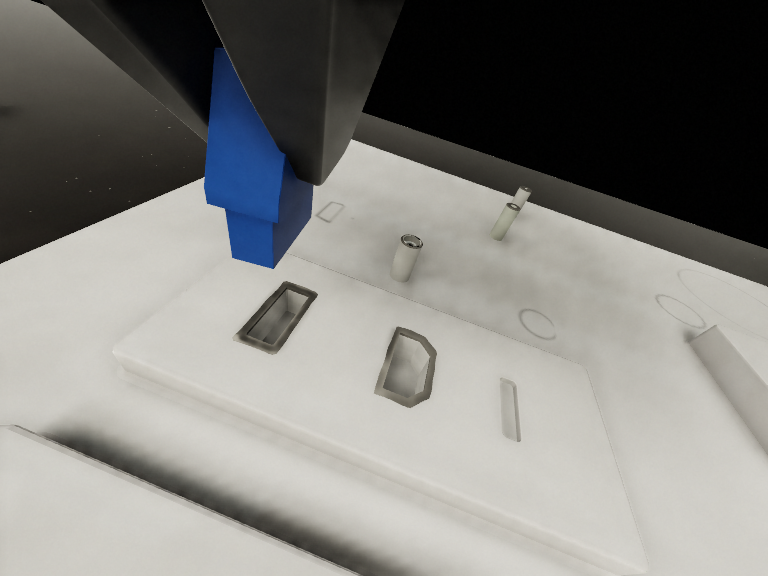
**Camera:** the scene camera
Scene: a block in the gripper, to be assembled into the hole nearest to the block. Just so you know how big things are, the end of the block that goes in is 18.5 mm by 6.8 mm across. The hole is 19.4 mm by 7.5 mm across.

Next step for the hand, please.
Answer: Roll the block 8° clockwise, as seen from its upper end. Move the block 1 mm right and 7 mm farther from the camera. Then slide it straight in.
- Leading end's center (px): (276, 234)
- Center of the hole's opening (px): (280, 313)
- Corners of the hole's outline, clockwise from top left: (286, 286), (310, 295), (273, 345), (244, 334)
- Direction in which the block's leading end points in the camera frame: [-0.23, 0.72, 0.65]
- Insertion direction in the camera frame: [-0.24, 0.72, 0.66]
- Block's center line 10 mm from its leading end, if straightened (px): (276, 183)
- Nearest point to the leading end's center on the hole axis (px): (280, 215)
